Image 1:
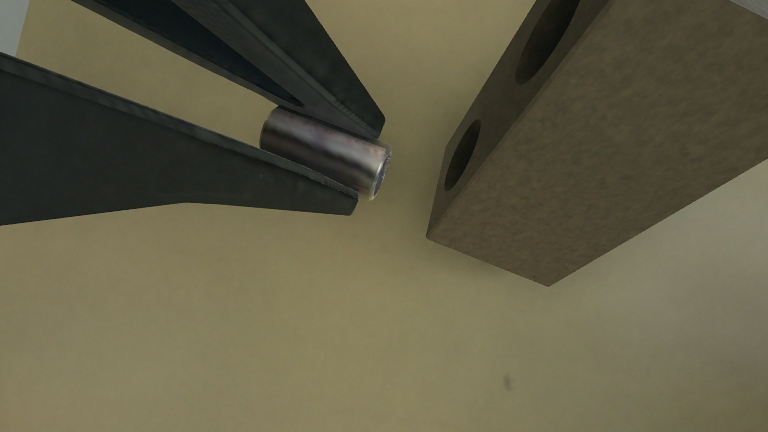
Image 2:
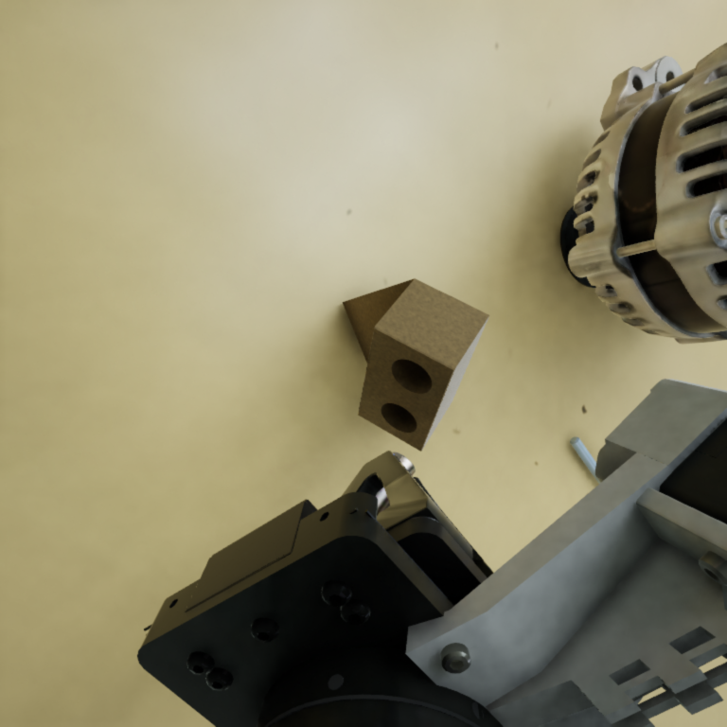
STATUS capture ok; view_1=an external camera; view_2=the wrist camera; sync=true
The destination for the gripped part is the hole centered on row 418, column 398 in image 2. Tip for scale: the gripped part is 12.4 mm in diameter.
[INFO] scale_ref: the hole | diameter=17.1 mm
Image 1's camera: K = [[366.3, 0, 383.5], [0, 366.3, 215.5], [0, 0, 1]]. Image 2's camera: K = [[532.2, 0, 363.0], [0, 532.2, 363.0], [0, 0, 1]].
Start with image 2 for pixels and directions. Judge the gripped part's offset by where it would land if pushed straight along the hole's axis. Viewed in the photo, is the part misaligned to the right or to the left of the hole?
Right
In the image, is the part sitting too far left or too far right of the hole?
Right
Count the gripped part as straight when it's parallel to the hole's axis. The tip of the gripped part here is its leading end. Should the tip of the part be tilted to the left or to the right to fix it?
The tip should be tilted to the left.
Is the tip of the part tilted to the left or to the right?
The tip is tilted to the right.
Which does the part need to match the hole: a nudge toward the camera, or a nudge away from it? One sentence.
It needs a nudge toward the camera.
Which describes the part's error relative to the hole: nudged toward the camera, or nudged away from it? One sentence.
It's nudged away from the camera.
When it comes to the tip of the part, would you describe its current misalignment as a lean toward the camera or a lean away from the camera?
Toward
